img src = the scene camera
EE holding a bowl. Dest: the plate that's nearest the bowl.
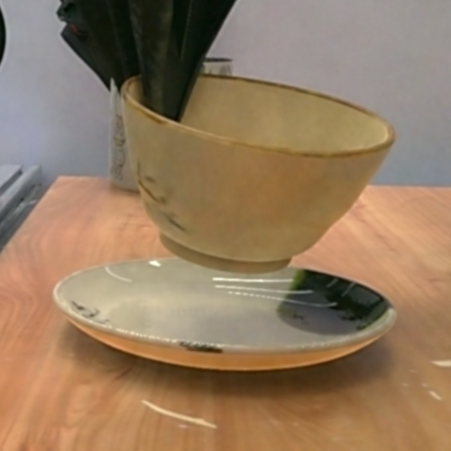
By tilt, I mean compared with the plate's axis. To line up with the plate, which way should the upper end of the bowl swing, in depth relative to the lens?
Away from the lens

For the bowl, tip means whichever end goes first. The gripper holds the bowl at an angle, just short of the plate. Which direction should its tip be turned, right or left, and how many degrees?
Right, 7 degrees
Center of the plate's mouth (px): [218, 296]
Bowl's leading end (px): [224, 247]
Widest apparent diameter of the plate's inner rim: 321 px
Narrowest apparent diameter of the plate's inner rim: 89 px
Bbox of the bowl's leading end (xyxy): [158, 222, 291, 275]
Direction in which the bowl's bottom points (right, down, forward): [-0.10, 0.88, 0.47]
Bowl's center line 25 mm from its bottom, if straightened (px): [228, 191]
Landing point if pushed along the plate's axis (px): [220, 297]
